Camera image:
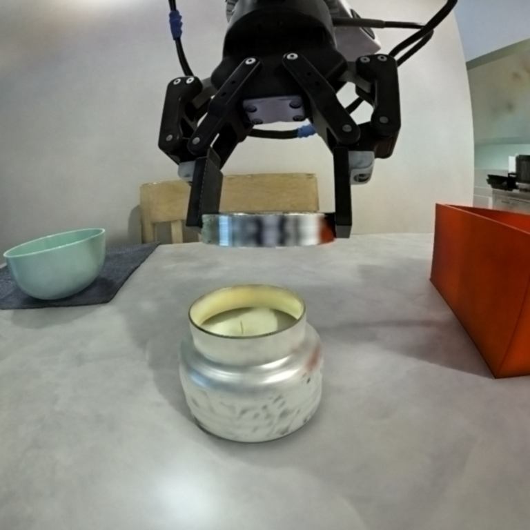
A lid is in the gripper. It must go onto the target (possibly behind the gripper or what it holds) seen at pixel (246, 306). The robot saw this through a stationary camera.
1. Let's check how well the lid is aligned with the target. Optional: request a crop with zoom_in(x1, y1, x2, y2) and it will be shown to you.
zoom_in(80, 150, 380, 450)
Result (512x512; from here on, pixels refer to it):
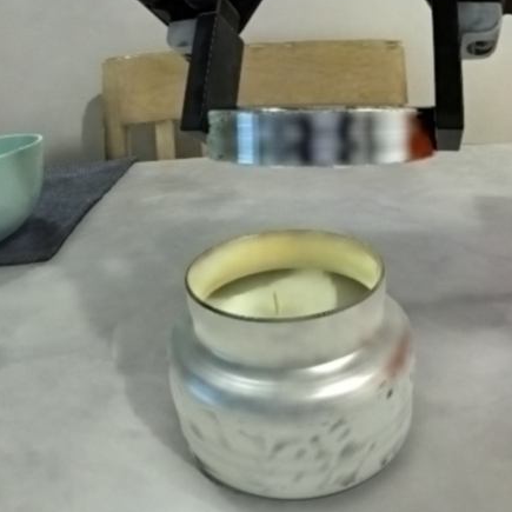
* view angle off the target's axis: 64 degrees
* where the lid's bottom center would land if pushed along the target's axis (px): (325, 258)

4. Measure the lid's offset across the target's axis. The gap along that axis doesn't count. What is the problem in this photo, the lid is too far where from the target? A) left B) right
B
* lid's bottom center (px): (321, 151)
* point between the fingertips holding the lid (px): (316, 154)

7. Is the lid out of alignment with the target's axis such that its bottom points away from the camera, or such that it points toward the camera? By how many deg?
toward, 5 degrees
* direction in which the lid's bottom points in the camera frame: [0.02, 0.98, 0.21]

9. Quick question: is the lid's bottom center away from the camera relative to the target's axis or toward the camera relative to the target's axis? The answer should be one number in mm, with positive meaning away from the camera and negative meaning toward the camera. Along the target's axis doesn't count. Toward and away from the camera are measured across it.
4.0
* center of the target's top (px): (284, 266)
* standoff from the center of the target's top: 33.0 mm
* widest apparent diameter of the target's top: 202 px
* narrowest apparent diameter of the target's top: 90 px
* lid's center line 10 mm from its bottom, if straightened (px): (320, 115)
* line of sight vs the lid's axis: 83 degrees
